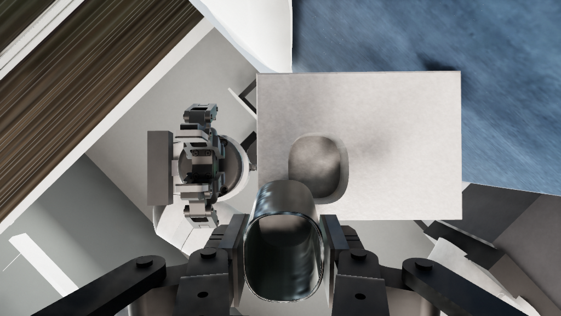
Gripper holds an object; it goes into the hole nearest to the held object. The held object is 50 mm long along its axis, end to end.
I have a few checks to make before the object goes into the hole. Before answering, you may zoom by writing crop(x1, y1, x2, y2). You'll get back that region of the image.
crop(90, 46, 360, 316)
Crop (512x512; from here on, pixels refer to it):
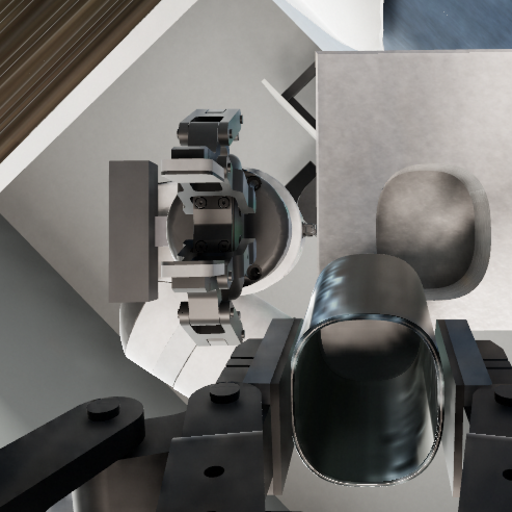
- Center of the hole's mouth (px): (433, 232)
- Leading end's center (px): (368, 318)
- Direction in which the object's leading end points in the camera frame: [0.02, -0.19, 0.98]
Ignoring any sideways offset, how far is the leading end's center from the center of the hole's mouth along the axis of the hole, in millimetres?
Unclear from nearly end-on: about 0 to 11 mm. A side view would help.
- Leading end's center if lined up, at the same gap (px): (435, 232)
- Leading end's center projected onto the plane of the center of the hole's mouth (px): (369, 315)
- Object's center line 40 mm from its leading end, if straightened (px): (368, 347)
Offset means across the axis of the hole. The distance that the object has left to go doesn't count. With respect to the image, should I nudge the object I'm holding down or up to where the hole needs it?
up
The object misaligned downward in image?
Yes
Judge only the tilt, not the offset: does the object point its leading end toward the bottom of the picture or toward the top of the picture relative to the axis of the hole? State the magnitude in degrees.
Up, 11 deg
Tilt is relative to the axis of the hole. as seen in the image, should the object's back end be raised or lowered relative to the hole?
it should be raised.
